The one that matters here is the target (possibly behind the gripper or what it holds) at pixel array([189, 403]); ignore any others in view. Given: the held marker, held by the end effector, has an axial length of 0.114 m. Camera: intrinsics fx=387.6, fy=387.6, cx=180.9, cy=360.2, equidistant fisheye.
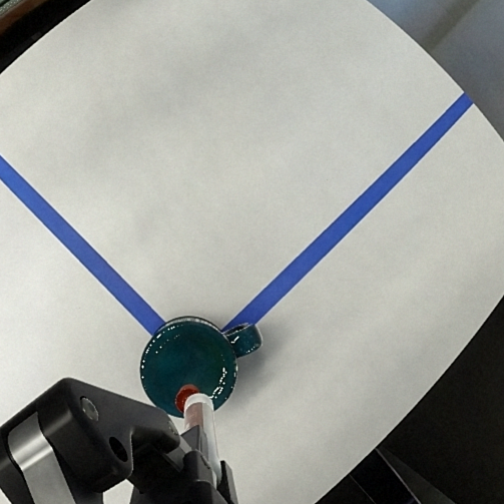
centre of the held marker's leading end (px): [198, 406]
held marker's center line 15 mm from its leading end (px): [199, 414]
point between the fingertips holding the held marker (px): [196, 458]
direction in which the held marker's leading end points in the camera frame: [0.03, -0.21, 0.98]

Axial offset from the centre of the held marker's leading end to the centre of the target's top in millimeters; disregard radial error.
Unclear when looking along the axis: roughly 4 to 30 mm. A look from the side would help.
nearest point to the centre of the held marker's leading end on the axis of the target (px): [188, 408]
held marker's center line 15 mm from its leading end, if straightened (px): [199, 412]
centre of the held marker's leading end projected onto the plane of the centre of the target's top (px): [198, 402]

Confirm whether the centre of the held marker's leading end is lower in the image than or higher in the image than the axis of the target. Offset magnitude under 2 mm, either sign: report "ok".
ok

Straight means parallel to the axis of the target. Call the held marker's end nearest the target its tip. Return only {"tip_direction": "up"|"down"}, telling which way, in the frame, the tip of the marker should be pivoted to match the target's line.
{"tip_direction": "down"}

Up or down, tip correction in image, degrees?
Down 4.4°
